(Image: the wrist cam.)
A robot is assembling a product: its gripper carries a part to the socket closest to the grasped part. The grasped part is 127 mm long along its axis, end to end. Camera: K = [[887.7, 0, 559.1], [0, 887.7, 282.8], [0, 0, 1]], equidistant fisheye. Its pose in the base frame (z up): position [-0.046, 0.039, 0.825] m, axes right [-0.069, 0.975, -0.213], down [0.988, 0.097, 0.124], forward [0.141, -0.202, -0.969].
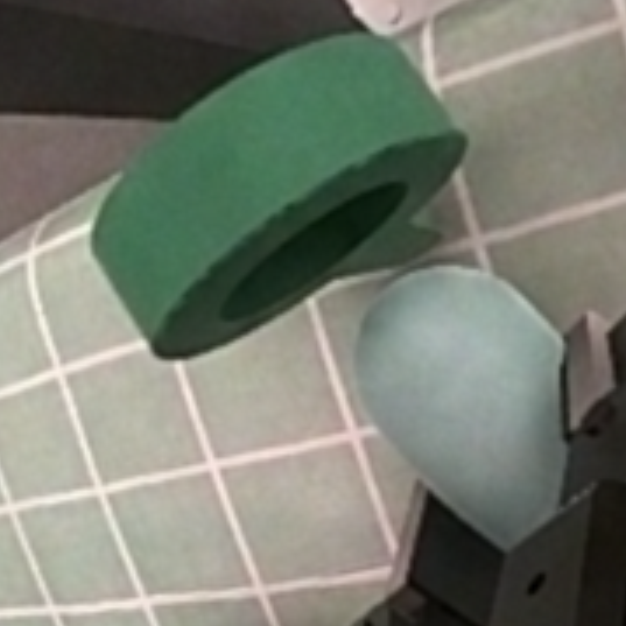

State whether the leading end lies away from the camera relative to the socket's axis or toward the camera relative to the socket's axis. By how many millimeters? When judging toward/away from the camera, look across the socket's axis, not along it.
Can't tell exactly from this view: probably between 4.0 mm toward and 7.0 mm away. I'd look again from closer, or from another side.
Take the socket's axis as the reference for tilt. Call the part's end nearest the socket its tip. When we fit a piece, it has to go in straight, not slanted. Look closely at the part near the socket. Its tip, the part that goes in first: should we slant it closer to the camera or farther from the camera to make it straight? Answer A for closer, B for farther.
A
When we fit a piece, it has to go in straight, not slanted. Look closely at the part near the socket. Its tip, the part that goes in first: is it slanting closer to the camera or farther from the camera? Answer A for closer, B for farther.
B
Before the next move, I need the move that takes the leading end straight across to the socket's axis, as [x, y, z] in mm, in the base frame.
[2.4, -2.7, 6.0]
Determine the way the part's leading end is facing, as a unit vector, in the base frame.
[-0.67, -0.74, -0.03]
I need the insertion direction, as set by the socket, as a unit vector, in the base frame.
[-0.75, -0.66, 0.00]
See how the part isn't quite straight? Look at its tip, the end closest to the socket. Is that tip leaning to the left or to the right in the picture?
Left
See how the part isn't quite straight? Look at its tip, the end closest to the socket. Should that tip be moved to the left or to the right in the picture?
Right
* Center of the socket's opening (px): (315, 253)
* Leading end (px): (385, 291)
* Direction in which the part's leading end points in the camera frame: [-0.67, -0.74, 0.09]
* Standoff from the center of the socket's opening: 11.0 mm
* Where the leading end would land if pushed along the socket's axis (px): (347, 236)
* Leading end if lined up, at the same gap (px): (354, 309)
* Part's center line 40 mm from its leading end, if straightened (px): (531, 489)
